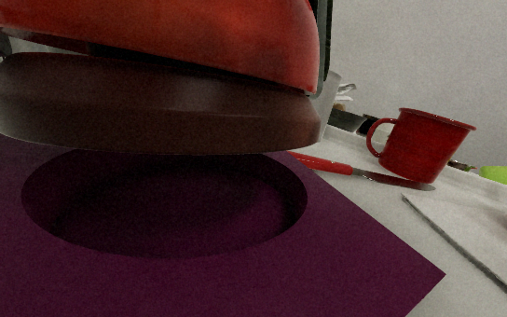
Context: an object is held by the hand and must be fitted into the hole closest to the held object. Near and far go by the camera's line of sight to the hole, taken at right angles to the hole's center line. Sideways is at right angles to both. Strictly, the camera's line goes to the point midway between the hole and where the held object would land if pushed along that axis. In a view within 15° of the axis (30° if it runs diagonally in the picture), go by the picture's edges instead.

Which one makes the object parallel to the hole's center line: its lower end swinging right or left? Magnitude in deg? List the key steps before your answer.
Lower end at (206, 127)
20 mm back along its center line: (199, 51)
If it were straight, that would be at (210, 53)
The difference has a component of 11.4 px left
At about 4.35 px/mm, that's 11.4 / 4.35 = 2.6 mm
Its back end leans asin(2.6 / 20) = 7° that way, so its lower end points right
Answer: left, 7°
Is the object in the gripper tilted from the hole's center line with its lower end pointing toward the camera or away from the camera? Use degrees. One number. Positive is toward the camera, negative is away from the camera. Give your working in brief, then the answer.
If it were straight, the object would be seen about 76° from end-on
It's seen about 83° from end-on
Its back end leans 83 - 76 = 7° away from the camera, so its lower end points toward the camera
Answer: +7
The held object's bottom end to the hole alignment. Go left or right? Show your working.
Lower end at (206, 127), hole at (207, 172)
Gap along the axis ≈ 15.9 mm
Pushed straight in, it lands at (204, 172)
Its miss has a component of 3.1 px left
Scale that way ≈ 3.14 px/mm
Offset = 3.1 / 3.14 = 1.0 mm
Answer: right
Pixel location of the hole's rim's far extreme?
(208, 140)
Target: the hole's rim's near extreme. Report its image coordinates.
(204, 256)
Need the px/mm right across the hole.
3.1
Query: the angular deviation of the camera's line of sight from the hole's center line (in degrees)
64°
